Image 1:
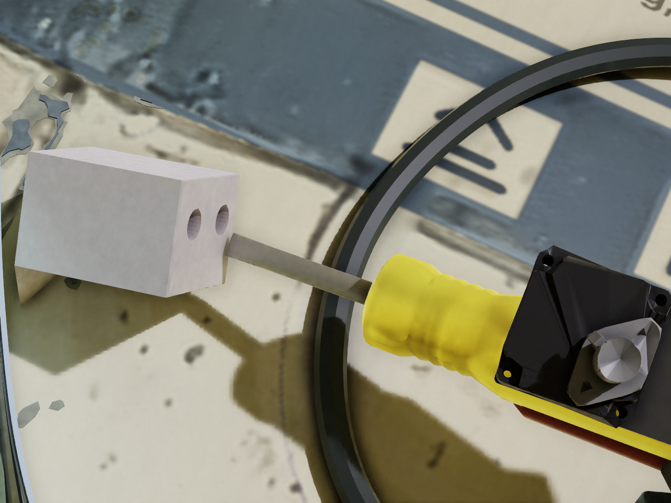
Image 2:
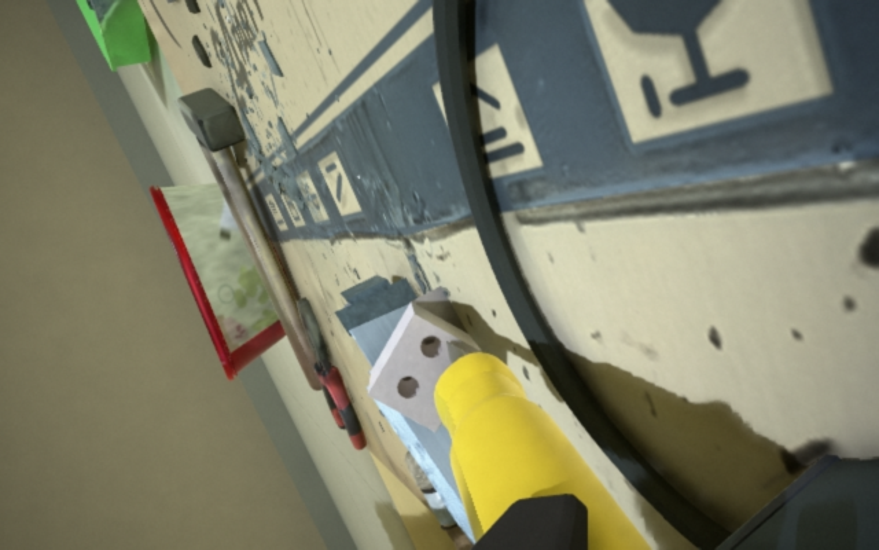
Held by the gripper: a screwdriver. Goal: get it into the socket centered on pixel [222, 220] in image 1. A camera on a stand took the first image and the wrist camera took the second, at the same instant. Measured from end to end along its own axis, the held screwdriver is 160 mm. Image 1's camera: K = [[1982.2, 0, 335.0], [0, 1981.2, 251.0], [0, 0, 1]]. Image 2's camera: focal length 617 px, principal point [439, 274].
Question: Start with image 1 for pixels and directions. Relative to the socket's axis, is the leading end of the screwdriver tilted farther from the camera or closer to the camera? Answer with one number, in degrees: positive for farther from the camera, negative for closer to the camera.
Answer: 4
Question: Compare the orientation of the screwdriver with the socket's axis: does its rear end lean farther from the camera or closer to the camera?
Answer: closer
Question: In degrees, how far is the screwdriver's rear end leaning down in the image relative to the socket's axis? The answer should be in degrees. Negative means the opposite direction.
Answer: 7
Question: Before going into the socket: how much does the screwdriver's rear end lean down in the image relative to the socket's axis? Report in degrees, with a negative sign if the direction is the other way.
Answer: 7
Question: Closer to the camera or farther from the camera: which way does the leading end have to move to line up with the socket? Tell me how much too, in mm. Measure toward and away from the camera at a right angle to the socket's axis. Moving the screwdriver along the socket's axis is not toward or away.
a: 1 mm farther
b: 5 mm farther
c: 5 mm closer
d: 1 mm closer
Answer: c
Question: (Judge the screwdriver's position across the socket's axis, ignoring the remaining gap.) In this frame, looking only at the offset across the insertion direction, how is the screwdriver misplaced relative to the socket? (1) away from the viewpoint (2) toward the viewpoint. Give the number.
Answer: 1
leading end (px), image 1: [229, 244]
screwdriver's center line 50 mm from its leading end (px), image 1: [394, 302]
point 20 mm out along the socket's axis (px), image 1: [291, 234]
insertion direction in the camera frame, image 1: [-0.93, -0.18, 0.33]
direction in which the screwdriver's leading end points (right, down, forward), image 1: [-0.87, -0.30, 0.39]
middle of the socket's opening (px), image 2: [431, 347]
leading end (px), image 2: [452, 346]
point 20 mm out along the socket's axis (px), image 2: [435, 357]
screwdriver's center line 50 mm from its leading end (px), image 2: [478, 396]
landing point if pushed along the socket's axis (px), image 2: [451, 345]
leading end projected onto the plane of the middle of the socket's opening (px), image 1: [225, 243]
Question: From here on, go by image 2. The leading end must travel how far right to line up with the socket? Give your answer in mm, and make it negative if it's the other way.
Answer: -8
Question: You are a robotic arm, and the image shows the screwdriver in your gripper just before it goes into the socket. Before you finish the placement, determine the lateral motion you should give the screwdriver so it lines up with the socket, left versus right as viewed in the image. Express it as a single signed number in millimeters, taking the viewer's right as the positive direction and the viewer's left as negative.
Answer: -8 mm
